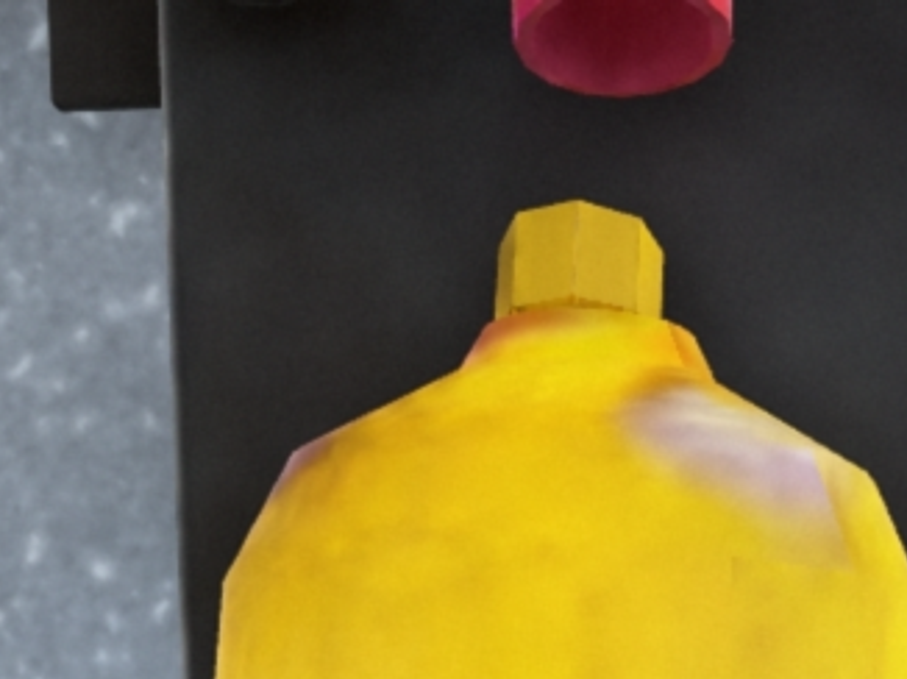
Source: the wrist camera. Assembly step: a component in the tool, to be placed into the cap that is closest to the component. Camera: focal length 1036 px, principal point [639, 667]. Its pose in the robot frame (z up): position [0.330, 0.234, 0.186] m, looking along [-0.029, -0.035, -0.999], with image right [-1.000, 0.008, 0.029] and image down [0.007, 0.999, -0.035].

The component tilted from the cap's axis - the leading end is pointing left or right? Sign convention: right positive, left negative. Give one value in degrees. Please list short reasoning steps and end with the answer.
Leading end at [581, 249]
30 mm back along its center line: [566, 557]
If it were straight, that would be at [584, 568]
The difference has a component of 15.9 px left
At about 10.8 px/mm, that's 15.9 / 10.8 = 1.5 mm
Its back end leans asin(1.5 / 30) = 3° that way, so its leading end points right
So: 3

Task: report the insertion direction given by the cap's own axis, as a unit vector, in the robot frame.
[0.00, -1.00, 0.08]

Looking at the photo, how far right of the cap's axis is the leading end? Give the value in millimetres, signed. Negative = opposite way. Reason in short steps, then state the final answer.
Leading end at [581, 249], cap at [622, 42]
Gap along the axis ≈ 17.7 mm
Pushed straight in, it lands at [579, 57]
Its miss has a component of 43.1 px left
Scale that way ≈ 10.83 px/mm
Offset = 43.1 / 10.83 = 4.0 mm
So: -4.0

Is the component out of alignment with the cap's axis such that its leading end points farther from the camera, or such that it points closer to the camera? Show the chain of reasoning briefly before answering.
If it were straight, the component would be seen about 71° from end-on
It's seen about 59° from end-on
Its back end leans 71 - 59 = 12° closer to the camera, so its leading end points farther from the camera
So: farther

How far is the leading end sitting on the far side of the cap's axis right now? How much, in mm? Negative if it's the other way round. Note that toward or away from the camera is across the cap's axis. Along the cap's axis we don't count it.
2.6

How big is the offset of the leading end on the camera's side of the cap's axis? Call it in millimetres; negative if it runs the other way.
-2.6

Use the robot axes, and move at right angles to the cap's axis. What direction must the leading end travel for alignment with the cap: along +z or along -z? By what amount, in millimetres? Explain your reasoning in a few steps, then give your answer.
Move right ≈ 4.0 mm, along [-1.00, 0.00, 0.00]
Move farther from the camera ≈ -2.6 mm, along [0.00, -0.08, -1.00]
z: 4.0 × 0.0 + -2.6 × -1.0 = 2.6 mm
So: +z, 2.6 mm

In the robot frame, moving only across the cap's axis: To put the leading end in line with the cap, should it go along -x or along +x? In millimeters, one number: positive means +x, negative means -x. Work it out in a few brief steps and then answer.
Move right ≈ 4.0 mm, along [-1.00, 0.00, 0.00]
Move farther from the camera ≈ -2.6 mm, along [0.00, -0.08, -1.00]
x: 4.0 × -1.0 + -2.6 × 0.0 = -4.0 mm
So: -4.0

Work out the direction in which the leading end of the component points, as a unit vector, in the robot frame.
[-0.05, -0.99, -0.12]

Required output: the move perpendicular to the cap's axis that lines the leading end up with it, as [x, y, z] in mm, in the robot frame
[-4.0, 0.2, 2.6]
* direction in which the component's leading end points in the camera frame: [0.04, -0.99, 0.16]
